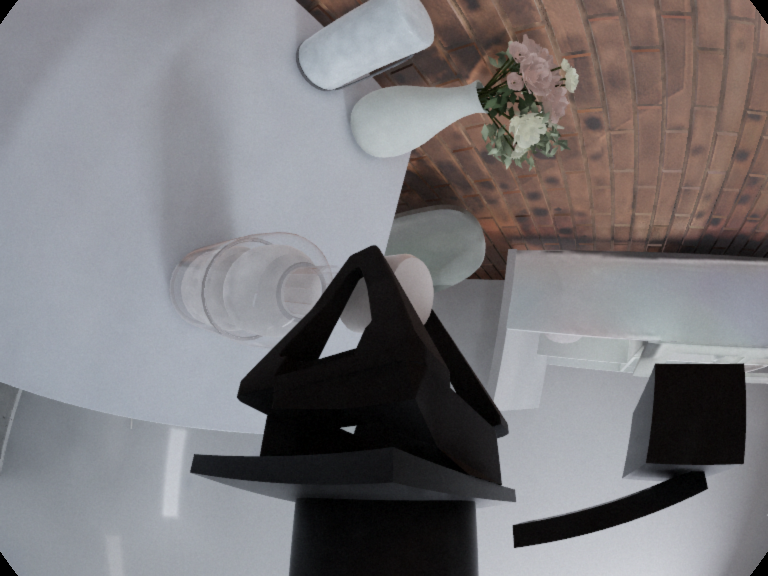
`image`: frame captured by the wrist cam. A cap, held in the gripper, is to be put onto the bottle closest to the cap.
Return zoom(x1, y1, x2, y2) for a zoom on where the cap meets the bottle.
zoom(240, 190, 440, 390)
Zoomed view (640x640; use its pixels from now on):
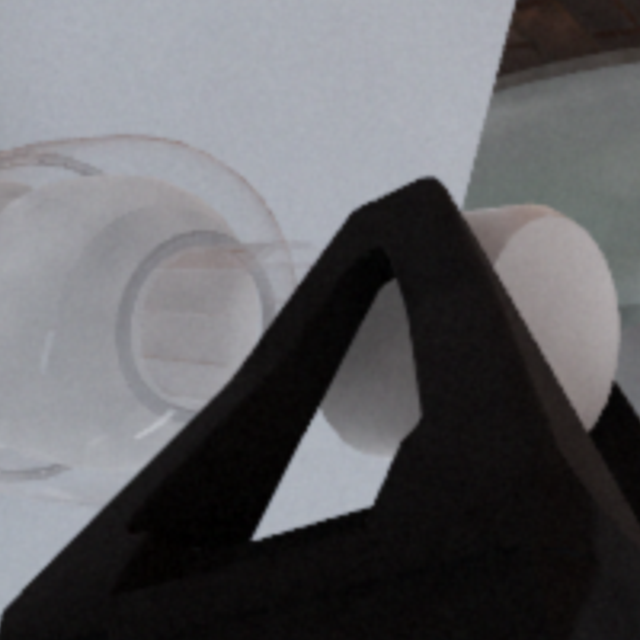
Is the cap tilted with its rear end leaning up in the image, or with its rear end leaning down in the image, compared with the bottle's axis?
Up
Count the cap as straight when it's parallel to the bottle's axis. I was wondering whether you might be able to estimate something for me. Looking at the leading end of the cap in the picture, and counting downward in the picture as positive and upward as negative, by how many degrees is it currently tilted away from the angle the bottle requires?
+3°
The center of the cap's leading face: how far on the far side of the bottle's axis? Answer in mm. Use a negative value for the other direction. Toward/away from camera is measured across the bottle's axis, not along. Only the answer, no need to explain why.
-3.7
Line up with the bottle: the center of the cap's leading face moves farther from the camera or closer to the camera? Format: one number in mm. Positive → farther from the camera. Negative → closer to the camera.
+3.7
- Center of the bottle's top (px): (295, 332)
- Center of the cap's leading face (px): (397, 339)
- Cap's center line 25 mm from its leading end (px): (531, 337)
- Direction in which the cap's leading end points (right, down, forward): [-0.77, 0.03, 0.64]
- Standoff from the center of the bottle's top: 27.4 mm
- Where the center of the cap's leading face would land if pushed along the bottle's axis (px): (279, 331)
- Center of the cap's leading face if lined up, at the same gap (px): (413, 341)
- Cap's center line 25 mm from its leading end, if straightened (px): (533, 348)
